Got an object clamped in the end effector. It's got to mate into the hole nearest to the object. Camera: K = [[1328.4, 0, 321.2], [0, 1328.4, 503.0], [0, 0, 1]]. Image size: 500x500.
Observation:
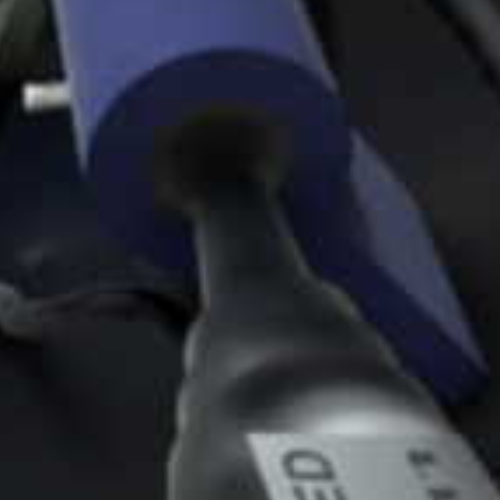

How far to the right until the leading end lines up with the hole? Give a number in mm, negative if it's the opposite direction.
-0.2
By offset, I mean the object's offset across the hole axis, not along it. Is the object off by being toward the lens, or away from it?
Away from the lens, 4.8 mm.
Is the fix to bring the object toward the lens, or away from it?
Toward the lens, 4.8 mm.
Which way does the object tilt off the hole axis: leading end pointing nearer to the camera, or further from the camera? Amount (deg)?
further, 4°
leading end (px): (232, 205)
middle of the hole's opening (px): (221, 170)
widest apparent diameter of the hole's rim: 127 px
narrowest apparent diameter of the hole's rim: 106 px
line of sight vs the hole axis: 36°
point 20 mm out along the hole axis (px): (249, 273)
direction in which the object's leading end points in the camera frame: [-0.21, -0.70, 0.69]
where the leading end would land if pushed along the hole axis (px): (231, 200)
